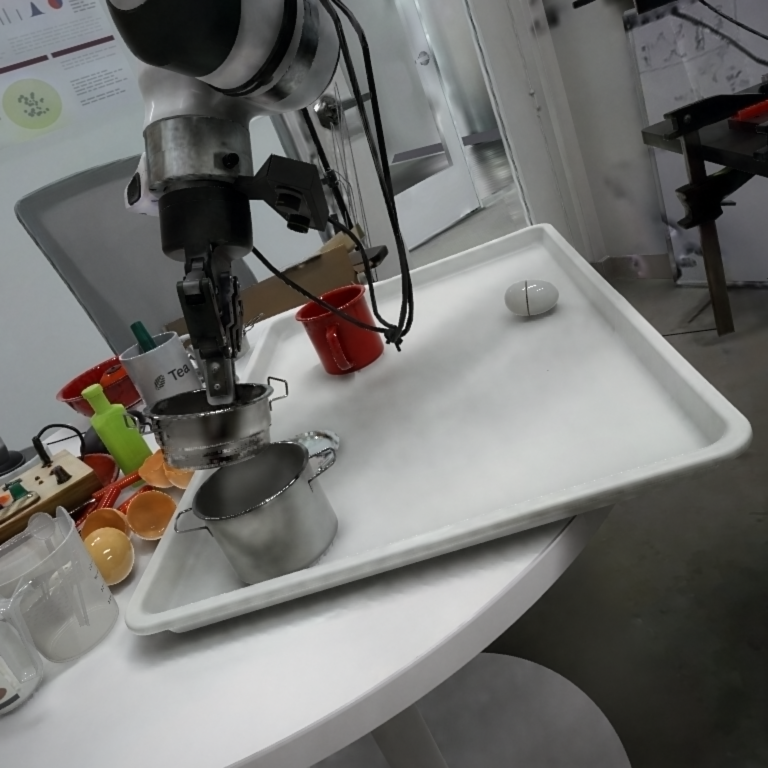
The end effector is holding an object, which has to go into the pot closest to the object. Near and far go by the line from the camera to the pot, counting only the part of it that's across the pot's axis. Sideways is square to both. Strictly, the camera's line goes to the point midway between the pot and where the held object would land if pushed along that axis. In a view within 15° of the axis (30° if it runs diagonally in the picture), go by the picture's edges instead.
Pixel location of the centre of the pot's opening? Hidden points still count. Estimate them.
(250, 477)
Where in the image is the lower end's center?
(218, 453)
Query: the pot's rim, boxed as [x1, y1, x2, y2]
[195, 442, 304, 516]
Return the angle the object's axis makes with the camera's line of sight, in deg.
74°
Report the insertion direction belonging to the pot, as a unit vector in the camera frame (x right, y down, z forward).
[0.36, 0.85, 0.39]
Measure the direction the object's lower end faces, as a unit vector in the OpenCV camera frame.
[0.12, 0.97, 0.21]
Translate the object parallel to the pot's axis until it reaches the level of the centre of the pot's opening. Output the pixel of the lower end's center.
(228, 470)
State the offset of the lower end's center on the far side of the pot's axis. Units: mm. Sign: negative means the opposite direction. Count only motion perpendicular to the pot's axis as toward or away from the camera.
31.8
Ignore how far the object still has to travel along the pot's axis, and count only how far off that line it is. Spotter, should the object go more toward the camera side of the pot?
Yes
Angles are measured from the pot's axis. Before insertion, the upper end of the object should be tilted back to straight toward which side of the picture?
Left
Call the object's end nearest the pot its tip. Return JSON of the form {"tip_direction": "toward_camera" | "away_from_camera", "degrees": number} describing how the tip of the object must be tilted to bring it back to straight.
{"tip_direction": "away_from_camera", "degrees": 6}
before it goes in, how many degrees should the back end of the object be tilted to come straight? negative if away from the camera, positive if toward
+6°
